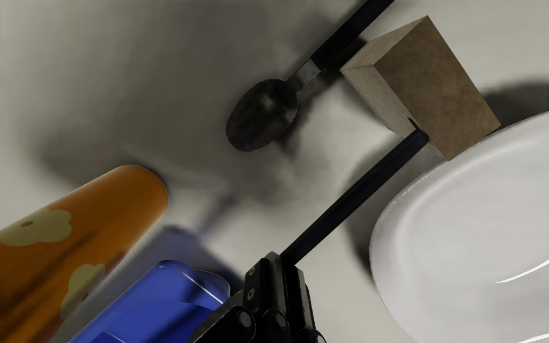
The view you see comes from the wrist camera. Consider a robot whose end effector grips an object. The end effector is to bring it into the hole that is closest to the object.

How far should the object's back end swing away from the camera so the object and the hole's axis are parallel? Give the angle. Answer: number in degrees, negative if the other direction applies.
-1

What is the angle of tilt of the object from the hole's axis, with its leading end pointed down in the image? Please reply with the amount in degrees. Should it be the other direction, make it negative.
-6

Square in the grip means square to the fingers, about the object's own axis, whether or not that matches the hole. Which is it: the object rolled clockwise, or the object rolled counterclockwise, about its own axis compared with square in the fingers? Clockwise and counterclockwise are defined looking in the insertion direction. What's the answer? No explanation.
clockwise

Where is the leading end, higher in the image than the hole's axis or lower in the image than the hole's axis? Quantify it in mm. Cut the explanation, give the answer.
4.9 mm lower

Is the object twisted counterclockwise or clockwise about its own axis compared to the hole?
clockwise
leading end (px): (424, 133)
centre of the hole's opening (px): (416, 126)
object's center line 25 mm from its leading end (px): (383, 171)
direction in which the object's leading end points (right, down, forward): [0.64, -0.71, -0.29]
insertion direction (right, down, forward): [0.71, -0.63, -0.30]
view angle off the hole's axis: 78°

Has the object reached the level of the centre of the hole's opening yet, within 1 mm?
yes
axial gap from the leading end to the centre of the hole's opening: 0.4 mm
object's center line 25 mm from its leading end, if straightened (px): (379, 168)
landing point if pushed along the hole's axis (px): (425, 133)
